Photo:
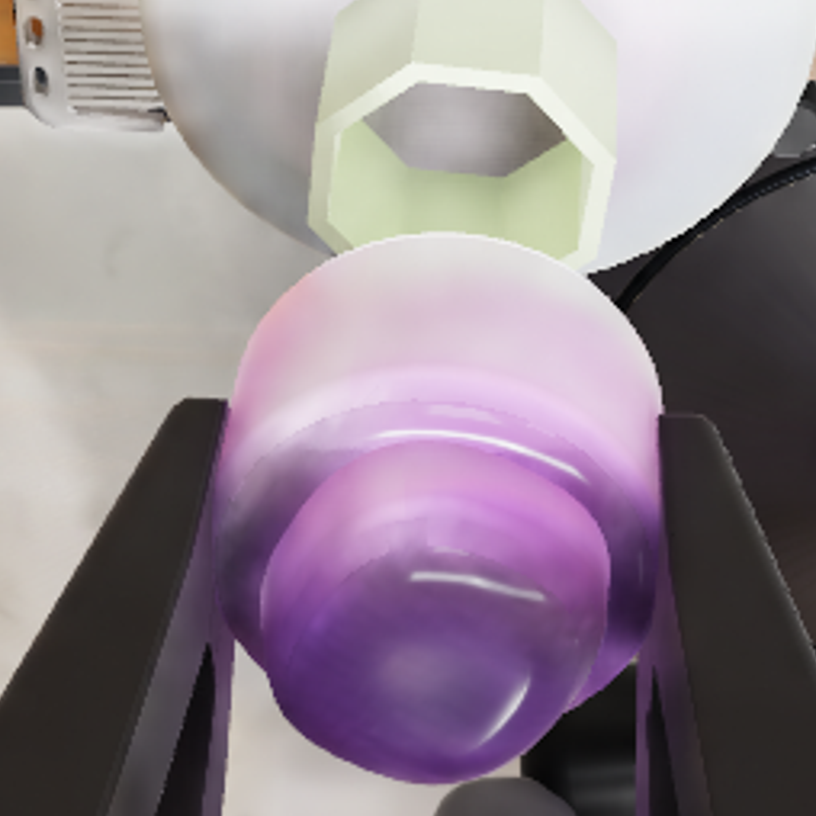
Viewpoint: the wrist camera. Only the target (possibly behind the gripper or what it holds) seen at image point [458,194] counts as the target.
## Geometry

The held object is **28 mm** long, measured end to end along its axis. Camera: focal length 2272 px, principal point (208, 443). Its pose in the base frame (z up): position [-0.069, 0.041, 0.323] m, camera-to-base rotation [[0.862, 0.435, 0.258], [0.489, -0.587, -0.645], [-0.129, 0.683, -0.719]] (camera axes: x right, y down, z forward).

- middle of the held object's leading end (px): (446, 408)
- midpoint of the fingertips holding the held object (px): (439, 460)
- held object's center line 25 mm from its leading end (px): (423, 662)
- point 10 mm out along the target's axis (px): (450, 284)
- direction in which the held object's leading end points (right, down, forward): [0.14, -0.58, 0.80]
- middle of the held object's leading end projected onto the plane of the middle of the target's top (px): (461, 223)
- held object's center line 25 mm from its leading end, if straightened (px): (422, 702)
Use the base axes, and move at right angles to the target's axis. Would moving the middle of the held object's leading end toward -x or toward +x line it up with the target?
-x
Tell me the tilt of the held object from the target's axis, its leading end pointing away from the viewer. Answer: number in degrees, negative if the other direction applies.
7
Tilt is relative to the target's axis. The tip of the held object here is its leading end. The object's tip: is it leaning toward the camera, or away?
away
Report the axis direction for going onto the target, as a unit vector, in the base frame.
[0.00, 0.00, -1.00]
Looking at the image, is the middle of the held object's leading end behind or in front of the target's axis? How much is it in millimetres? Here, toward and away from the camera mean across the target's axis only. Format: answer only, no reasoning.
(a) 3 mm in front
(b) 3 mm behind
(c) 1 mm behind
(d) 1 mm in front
b
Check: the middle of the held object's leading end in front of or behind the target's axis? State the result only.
behind
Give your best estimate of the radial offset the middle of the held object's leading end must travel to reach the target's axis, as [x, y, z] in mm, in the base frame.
[-1.6, 2.0, 0.0]
